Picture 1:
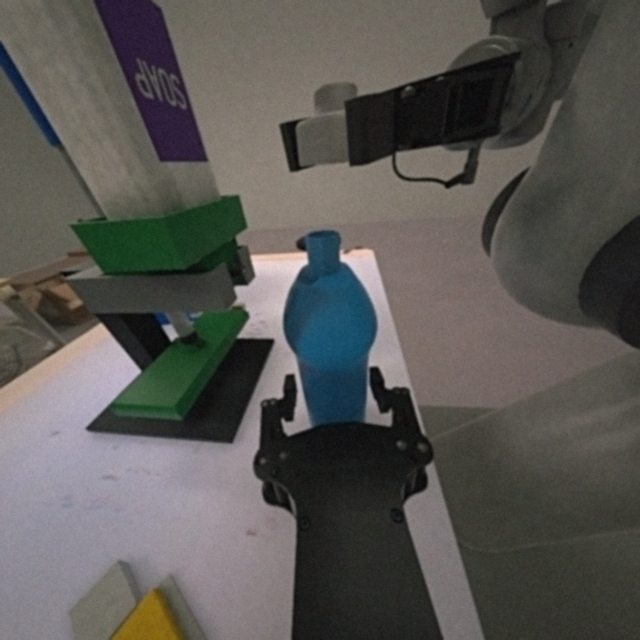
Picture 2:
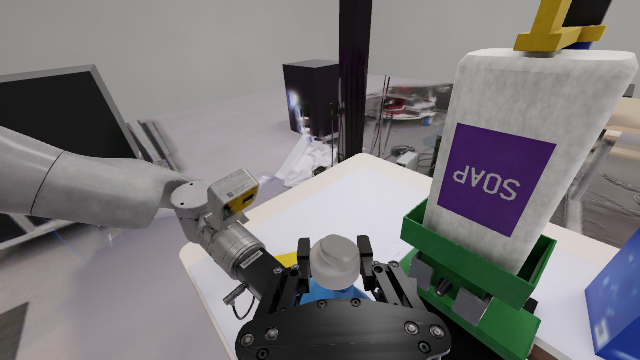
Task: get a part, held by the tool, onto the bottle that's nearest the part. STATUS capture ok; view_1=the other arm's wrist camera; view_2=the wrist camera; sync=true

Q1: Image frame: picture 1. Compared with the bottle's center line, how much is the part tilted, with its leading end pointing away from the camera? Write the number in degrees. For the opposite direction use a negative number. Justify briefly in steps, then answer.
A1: Leading end at [336, 163]
20 mm back along its center line: [335, 101]
If it were straight, that would be at [335, 101]
The difference has a component of 0.1 px farther from the camera
At about 0.59 px/mm, that's 0.1 / 0.59 = 0.2 mm
Its top leans asin(0.2 / 20) = 1° that way, so its leading end points closer to the camera
Final answer: -1

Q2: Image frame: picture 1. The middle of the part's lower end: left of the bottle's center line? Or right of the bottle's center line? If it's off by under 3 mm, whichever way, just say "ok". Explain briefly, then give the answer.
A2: Leading end at [336, 163], bottle at [322, 234]
Gap along the axis ≈ 29.6 mm
Pushed straight on, it lands at [339, 231]
Its miss has a component of 17.2 px right
Scale that way ≈ 1.9 px/mm
Offset = 17.2 / 1.9 = 9.1 mm
Final answer: right
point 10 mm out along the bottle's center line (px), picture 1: [320, 213]
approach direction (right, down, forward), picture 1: [0.08, 0.81, 0.58]
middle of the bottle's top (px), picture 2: [341, 283]
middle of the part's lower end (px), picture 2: [335, 267]
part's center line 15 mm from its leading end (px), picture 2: [334, 252]
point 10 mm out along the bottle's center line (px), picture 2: [341, 275]
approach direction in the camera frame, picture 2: [0.06, 0.84, 0.54]
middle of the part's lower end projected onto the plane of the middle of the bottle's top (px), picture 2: [336, 293]
